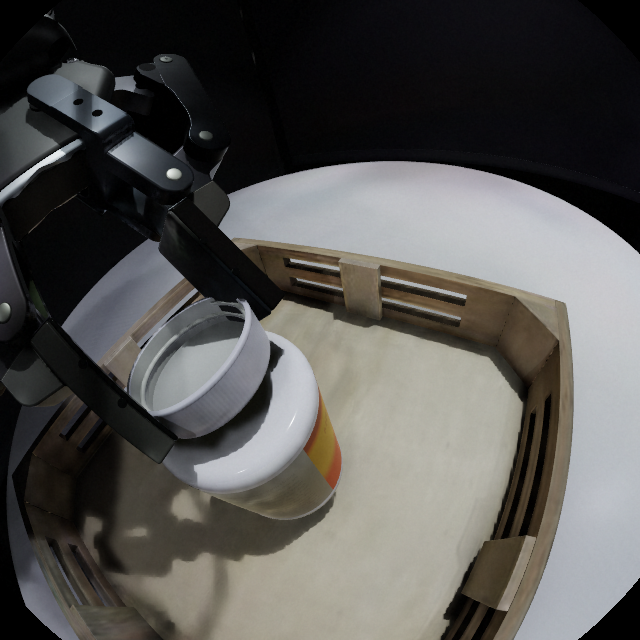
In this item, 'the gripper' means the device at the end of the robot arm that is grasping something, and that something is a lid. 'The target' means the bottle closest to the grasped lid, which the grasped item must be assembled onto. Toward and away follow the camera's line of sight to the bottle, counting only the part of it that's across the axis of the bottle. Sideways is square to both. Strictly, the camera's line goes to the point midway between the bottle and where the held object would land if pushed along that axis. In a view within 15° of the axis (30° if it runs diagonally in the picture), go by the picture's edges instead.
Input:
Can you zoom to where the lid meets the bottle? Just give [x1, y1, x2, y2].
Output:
[100, 270, 360, 530]
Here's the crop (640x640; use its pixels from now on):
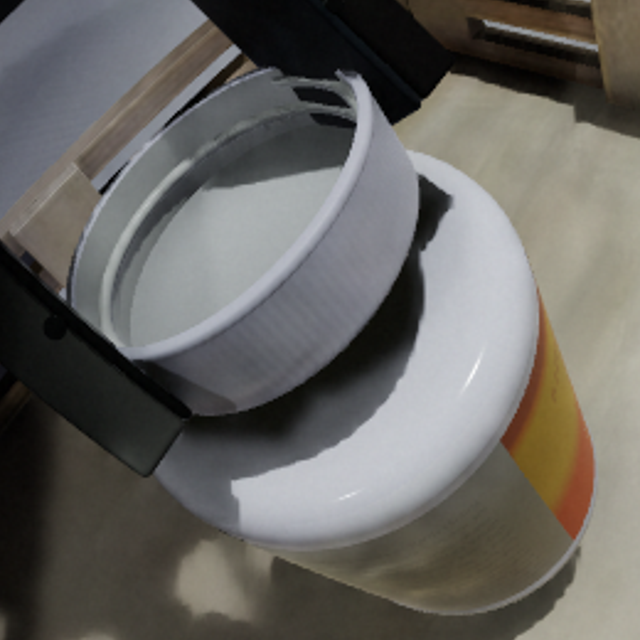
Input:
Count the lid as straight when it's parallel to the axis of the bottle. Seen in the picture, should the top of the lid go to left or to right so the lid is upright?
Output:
right
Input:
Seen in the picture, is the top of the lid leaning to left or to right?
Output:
left
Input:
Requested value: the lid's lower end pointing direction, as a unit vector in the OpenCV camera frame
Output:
[0.34, 0.71, 0.62]
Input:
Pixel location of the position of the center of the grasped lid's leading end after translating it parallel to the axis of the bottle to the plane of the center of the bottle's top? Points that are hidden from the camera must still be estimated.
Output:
(294, 293)
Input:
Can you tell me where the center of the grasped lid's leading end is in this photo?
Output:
(264, 256)
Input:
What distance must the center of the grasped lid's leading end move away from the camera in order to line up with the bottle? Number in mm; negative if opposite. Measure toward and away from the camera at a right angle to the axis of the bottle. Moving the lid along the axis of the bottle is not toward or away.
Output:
-1.0
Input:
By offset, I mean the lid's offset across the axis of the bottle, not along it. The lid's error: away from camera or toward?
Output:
Away from the camera.
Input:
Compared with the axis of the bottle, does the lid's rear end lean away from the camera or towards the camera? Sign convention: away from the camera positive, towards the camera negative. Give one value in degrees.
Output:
9
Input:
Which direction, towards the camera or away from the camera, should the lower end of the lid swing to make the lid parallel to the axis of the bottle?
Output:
away
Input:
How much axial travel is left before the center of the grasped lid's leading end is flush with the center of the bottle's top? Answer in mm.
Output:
7.7 mm
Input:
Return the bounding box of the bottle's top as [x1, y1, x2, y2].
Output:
[120, 141, 509, 515]
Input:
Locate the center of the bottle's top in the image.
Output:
(293, 302)
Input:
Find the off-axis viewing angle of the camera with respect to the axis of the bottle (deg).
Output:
42
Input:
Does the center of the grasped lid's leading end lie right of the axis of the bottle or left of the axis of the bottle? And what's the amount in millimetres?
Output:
0.7 mm right
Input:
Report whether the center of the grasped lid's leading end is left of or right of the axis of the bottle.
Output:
right
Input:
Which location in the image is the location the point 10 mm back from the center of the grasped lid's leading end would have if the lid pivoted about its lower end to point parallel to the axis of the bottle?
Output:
(220, 198)
